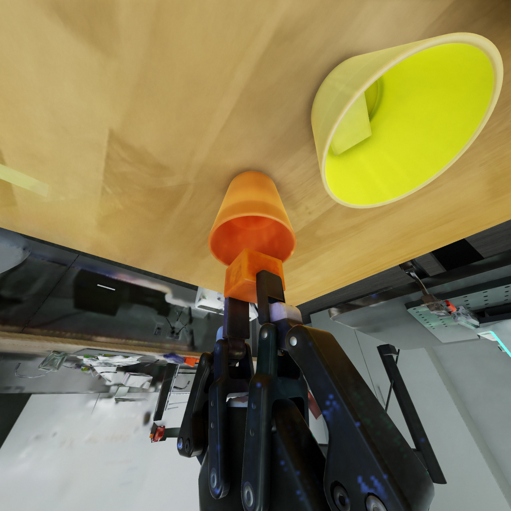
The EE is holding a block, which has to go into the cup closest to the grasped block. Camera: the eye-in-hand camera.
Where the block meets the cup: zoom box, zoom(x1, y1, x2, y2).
zoom(140, 160, 320, 340)
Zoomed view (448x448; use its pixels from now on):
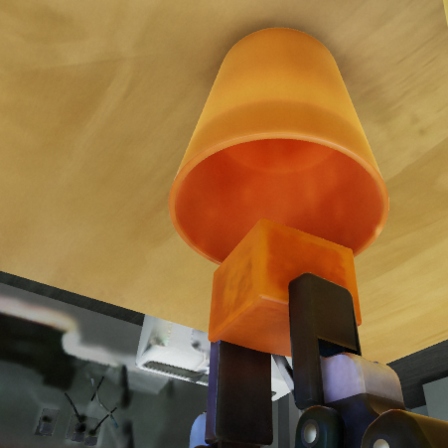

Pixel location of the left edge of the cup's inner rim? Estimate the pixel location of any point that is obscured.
x=176, y=219

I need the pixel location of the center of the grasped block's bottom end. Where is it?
x=280, y=260

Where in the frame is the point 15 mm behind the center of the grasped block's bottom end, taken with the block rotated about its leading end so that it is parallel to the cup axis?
x=281, y=297

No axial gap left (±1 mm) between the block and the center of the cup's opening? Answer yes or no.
No

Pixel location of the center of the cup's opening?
x=279, y=218

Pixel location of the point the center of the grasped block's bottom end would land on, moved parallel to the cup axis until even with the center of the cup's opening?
x=280, y=233

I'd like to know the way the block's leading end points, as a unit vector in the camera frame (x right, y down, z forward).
[-0.04, -0.80, 0.60]

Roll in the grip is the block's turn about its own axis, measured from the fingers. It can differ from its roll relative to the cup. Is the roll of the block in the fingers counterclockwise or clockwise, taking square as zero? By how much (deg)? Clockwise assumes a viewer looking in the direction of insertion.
10° counterclockwise

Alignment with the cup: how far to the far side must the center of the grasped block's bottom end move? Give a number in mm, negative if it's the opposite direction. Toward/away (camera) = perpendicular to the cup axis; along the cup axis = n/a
-8.4

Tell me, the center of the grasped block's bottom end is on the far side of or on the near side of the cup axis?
Far side

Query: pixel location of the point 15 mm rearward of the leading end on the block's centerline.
x=282, y=298

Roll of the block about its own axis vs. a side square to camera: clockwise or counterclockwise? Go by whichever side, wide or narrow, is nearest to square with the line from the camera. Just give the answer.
Clockwise
